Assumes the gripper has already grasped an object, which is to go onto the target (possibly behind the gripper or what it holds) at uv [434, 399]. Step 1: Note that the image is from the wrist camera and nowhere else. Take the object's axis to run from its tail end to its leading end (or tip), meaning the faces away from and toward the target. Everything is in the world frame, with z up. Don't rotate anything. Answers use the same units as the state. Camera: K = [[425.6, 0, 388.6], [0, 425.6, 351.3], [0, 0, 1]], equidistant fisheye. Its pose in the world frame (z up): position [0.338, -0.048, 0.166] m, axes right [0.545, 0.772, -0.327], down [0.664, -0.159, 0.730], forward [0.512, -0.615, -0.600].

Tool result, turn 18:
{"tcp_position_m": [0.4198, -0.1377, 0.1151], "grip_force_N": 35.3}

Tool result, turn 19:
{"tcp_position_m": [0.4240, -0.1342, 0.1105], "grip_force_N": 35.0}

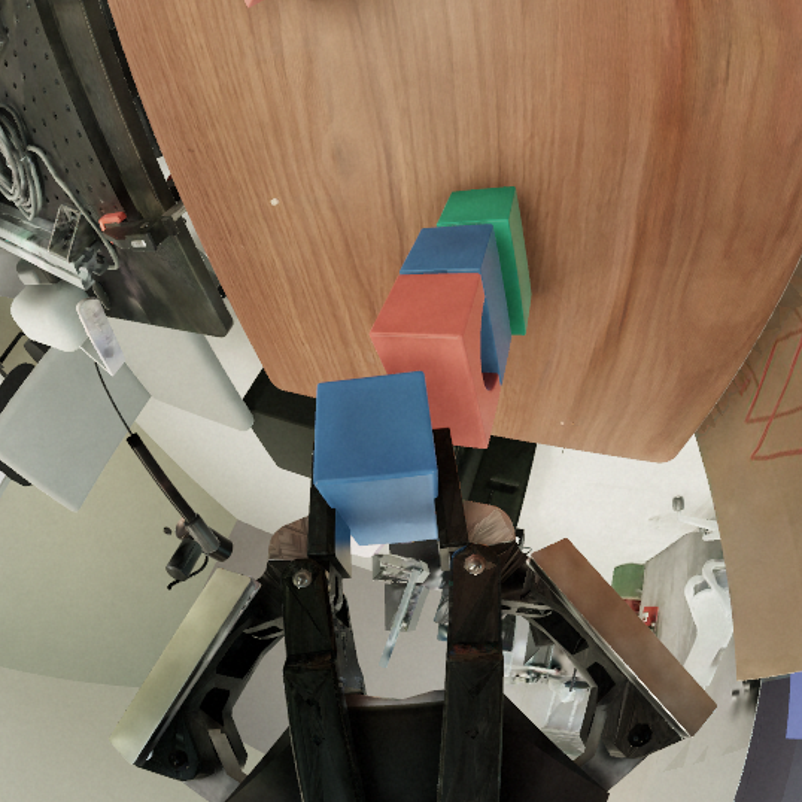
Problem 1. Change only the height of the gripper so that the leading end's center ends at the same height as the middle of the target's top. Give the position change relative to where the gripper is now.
[0.0000, 0.0000, -0.0160]

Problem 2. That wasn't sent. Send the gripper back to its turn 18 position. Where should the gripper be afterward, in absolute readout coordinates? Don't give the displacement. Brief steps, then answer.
Now at [0.4240, -0.1342, 0.1105]
Move by [-0.0042, -0.0035, 0.0046]
x: 0.4240 - 0.0042 = 0.4198
y: -0.1342 - 0.0035 = -0.1377
z: 0.1105 + 0.0046 = 0.1151
Answer: [0.4198, -0.1377, 0.1151]

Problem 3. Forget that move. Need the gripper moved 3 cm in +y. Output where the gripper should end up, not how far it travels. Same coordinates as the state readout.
[0.4240, -0.1042, 0.1105]
